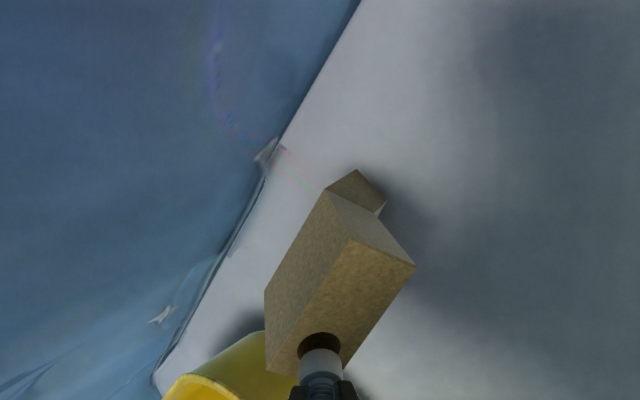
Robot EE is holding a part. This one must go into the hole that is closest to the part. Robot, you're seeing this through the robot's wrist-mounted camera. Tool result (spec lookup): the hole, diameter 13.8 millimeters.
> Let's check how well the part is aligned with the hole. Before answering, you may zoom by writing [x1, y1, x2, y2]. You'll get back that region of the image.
[260, 290, 370, 400]
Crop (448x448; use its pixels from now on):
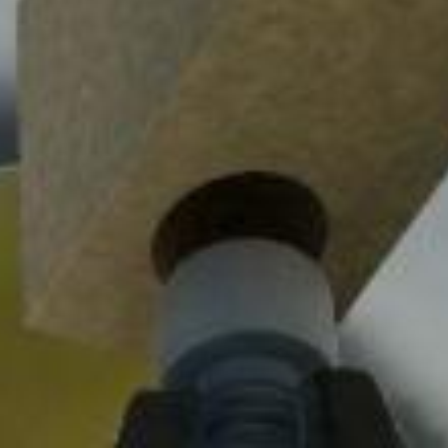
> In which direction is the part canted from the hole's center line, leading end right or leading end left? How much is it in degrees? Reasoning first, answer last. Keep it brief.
Leading end at [245, 296]
10 mm back along its center line: [250, 422]
If it were straight, that would be at [271, 417]
The difference has a component of 21.3 px left
At about 14.68 px/mm, that's 21.3 / 14.68 = 1.5 mm
Its back end leans asin(1.5 / 10) = 9° that way, so its leading end points right
So: 9° right
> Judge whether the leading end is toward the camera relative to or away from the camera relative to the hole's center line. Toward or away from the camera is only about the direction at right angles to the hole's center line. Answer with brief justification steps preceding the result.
Leading end at [245, 296], hole at [240, 241]
Gap along the axis ≈ 2.3 mm
Pushed straight in, it lands at [240, 271]
Its miss has a component of 28.3 px away from the camera
Scale that way ≈ 9.51 px/mm
Offset = 28.3 / 9.51 = 3.0 mm
So: away
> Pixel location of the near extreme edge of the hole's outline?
[226, 174]
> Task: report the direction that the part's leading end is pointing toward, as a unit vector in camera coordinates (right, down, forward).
[-0.04, -0.39, 0.92]
